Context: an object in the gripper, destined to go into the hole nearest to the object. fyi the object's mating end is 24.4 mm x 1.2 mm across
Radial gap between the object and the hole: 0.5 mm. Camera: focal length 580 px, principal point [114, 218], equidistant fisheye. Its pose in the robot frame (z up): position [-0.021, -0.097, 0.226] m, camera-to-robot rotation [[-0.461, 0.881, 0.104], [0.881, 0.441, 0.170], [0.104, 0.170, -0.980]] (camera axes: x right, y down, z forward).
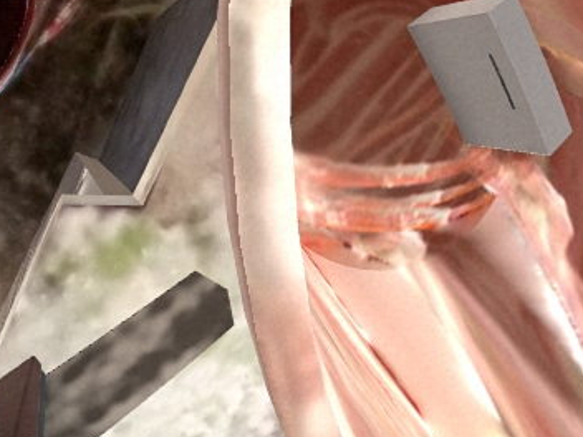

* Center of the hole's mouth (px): [502, 82]
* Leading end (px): [226, 288]
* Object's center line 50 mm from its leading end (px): [107, 381]
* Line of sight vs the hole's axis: 52 degrees
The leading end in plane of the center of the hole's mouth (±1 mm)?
No
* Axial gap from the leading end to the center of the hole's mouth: 137.0 mm
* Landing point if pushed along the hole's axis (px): [494, 68]
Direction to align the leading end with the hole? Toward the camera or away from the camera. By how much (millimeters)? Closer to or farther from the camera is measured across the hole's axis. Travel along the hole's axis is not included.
Away, 1.8 mm
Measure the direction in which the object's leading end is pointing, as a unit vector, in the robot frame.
[-0.89, 0.45, -0.09]
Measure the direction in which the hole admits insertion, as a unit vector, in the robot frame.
[-0.90, 0.44, 0.00]
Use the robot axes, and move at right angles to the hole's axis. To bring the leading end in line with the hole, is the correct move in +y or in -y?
+y
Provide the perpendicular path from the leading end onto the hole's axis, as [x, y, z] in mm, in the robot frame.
[2.7, 5.4, 0.8]
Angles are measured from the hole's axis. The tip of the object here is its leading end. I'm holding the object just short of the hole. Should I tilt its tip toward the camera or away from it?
Toward the camera.
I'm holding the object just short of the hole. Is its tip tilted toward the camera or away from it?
Away from the camera.
